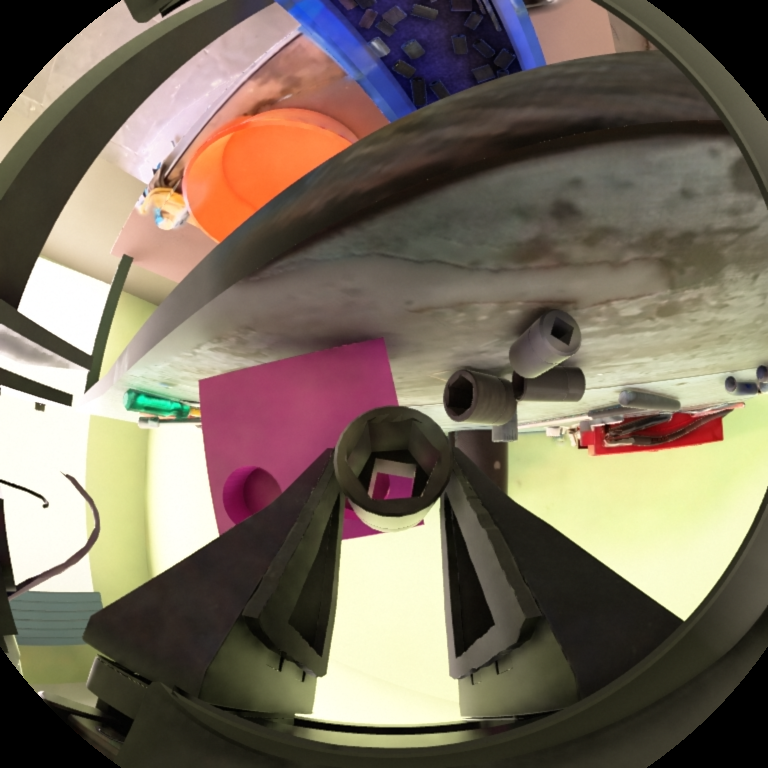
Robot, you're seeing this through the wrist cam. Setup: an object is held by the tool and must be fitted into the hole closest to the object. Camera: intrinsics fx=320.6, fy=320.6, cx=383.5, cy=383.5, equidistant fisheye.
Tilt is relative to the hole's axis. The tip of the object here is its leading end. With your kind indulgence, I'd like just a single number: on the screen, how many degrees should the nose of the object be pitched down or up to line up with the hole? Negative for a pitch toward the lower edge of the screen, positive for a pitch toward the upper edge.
+19°
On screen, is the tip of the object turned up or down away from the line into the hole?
down
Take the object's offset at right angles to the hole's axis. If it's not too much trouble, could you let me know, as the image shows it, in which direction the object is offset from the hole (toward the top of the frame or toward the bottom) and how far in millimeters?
Toward the bottom of the frame, 0.8 mm
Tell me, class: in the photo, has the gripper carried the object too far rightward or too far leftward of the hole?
It has carried it too far rightward.
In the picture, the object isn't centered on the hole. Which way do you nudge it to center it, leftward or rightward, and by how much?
Leftward, 16.3 mm
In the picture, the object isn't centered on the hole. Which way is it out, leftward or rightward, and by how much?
Rightward, 16.3 mm
